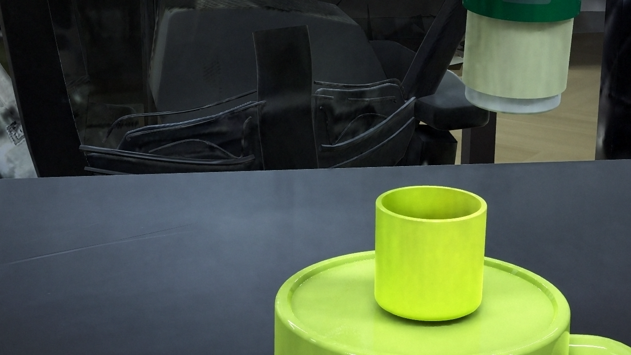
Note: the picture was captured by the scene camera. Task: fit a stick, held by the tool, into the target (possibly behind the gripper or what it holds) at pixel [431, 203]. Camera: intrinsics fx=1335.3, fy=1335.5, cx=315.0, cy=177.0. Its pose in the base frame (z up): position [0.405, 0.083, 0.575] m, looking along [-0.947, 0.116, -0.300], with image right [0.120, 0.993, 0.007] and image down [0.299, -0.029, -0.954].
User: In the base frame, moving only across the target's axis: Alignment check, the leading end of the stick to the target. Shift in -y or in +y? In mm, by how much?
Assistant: 17.8 mm -y
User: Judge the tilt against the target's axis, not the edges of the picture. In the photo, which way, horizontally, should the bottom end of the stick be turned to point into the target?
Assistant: Right
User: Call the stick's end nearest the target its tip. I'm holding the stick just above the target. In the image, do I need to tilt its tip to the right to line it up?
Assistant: Yes
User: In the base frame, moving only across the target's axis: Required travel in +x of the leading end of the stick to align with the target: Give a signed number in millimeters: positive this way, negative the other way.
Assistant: -13.1
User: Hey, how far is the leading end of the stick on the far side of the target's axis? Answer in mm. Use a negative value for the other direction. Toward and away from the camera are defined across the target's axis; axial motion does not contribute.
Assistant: -8.4
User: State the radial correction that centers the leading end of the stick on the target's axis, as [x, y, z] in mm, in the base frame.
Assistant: [-13.1, -17.8, 0.0]
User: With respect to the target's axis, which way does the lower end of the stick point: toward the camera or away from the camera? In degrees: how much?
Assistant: 4° away
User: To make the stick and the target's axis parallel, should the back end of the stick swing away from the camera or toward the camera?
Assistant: away
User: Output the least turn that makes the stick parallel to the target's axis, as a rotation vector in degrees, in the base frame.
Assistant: [1, -4, 0]
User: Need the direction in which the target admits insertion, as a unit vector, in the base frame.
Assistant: [0.00, 0.00, -1.00]
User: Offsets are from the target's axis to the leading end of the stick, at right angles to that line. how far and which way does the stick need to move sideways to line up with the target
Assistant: 20.4 mm left
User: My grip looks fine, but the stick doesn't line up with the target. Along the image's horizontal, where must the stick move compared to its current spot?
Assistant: To the left of it.
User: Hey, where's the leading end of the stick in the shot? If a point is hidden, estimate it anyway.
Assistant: [512, 100]
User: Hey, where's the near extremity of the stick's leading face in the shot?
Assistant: [512, 115]
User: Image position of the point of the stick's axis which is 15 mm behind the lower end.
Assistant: [517, 45]
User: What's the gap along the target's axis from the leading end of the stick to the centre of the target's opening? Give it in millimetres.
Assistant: 32.2 mm
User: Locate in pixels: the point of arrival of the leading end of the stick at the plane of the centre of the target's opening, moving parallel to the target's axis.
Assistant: [506, 216]
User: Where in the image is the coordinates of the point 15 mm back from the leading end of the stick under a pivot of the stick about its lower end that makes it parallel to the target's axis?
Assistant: [515, 43]
